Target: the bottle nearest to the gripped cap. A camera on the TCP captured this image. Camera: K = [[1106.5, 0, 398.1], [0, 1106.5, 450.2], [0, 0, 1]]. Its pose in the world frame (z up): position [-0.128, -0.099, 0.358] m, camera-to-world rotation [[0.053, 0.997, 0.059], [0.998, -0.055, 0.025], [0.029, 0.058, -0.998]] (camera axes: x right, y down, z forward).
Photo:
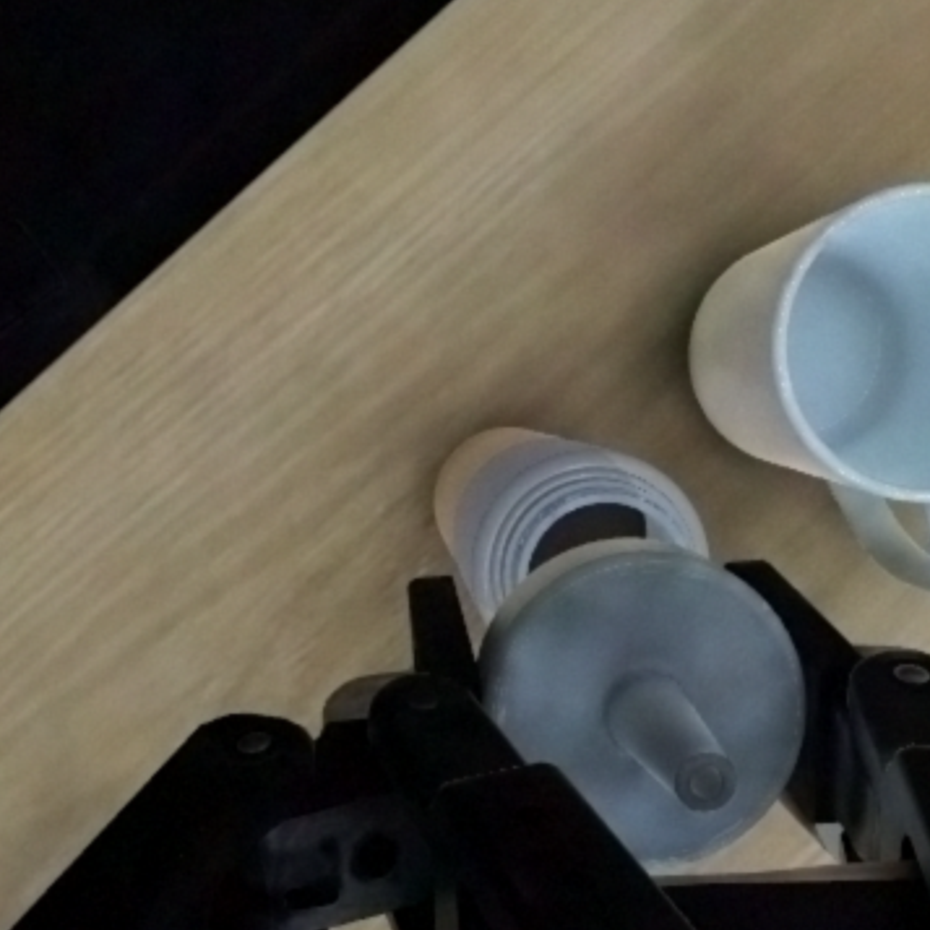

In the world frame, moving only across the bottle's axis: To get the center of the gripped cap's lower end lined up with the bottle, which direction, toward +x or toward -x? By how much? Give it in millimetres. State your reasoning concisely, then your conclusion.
Move to the right ≈ 11.6 mm, along [0.05, 1.00, 0.00]
Move toward the bottom of the picture ≈ -2.5 mm, along [1.00, -0.05, 0.00]
x: 11.6 × 0.05 + -2.5 × 1.0 = -1.9 mm
Final answer: 1.9 mm -x

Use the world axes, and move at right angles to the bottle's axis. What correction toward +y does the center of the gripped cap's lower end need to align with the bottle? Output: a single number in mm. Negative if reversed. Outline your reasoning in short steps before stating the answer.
Move to the right ≈ 11.6 mm, along [0.05, 1.00, 0.00]
Move toward the bottom of the picture ≈ -2.5 mm, along [1.00, -0.05, 0.00]
y: 11.6 × 1.0 + -2.5 × -0.05 = 11.7 mm
Final answer: 11.7

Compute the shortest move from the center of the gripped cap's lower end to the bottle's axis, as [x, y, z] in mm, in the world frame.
[-1.9, 11.7, 0.0]

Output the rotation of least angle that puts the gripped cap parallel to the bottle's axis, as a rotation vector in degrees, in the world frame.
[0, 0, 0]

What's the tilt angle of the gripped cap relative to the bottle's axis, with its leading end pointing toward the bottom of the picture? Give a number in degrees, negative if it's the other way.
0

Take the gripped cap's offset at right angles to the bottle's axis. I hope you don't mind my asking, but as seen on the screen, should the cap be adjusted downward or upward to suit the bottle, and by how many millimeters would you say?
Upward, 2.5 mm
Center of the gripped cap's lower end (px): (626, 689)
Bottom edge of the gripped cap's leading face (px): (624, 839)
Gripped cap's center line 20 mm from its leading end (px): (669, 738)
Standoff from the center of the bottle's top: 65.7 mm
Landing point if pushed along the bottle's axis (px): (545, 594)
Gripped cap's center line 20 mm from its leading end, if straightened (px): (668, 738)
